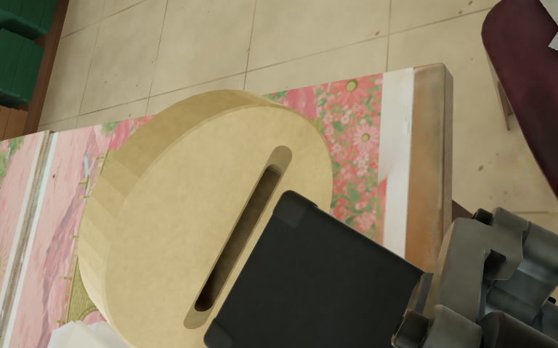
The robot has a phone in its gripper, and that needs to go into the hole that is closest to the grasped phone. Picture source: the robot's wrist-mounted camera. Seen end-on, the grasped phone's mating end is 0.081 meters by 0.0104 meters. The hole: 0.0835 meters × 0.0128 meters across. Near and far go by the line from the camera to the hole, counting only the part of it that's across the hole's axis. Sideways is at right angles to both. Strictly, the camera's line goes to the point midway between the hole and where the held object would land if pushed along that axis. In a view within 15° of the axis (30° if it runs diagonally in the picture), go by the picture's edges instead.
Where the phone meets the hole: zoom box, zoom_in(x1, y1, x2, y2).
zoom_in(100, 58, 390, 348)
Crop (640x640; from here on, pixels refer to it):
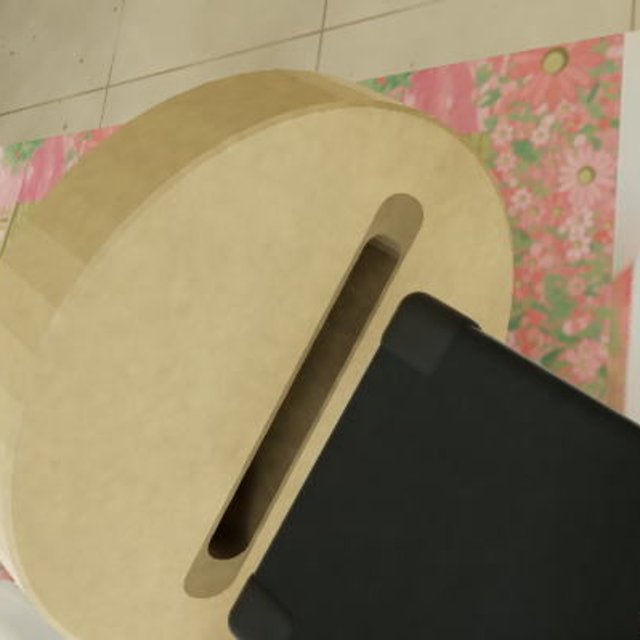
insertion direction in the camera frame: [-0.67, -0.38, 0.64]
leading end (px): x=321, y=456
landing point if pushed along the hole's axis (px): x=265, y=411

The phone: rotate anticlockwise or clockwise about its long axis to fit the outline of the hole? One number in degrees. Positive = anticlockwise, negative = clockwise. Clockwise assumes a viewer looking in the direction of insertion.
+1

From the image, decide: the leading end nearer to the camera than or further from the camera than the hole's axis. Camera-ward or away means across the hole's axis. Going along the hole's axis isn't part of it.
nearer

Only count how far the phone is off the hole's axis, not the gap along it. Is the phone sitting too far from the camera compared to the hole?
No
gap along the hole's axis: 19.7 mm

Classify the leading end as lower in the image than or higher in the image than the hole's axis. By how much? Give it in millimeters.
lower, 7.5 mm

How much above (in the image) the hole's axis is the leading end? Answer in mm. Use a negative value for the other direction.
-7.5
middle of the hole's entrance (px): x=305, y=399
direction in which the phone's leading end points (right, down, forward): [-0.67, -0.38, 0.64]
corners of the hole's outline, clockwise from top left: x=373, y=227, x=407, y=244, x=240, y=560, x=200, y=558
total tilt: 0°
